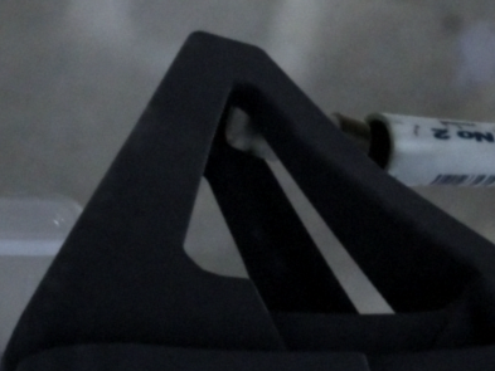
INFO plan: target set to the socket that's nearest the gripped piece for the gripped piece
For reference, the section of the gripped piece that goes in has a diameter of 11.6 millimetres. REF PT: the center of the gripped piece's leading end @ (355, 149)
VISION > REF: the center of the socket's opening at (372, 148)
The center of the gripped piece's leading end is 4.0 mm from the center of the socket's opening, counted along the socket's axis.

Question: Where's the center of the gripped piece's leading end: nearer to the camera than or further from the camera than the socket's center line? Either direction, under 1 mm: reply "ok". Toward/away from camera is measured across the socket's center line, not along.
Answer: ok

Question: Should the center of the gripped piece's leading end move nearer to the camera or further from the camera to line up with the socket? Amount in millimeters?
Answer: 0 mm

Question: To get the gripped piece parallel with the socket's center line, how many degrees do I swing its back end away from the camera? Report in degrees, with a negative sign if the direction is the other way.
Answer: -5

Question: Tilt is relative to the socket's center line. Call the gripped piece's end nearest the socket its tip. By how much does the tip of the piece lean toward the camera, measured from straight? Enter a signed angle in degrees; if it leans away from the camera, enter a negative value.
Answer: 5°

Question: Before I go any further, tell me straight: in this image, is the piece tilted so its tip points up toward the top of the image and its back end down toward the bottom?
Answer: No

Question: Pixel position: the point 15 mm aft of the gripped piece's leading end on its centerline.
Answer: (286, 127)

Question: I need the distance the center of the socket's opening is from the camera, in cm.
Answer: 12.6 cm

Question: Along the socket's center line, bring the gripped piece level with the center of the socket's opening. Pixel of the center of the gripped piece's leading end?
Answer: (373, 150)

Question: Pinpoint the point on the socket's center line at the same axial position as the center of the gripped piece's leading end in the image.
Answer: (354, 147)

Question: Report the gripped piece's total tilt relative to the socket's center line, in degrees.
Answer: 12
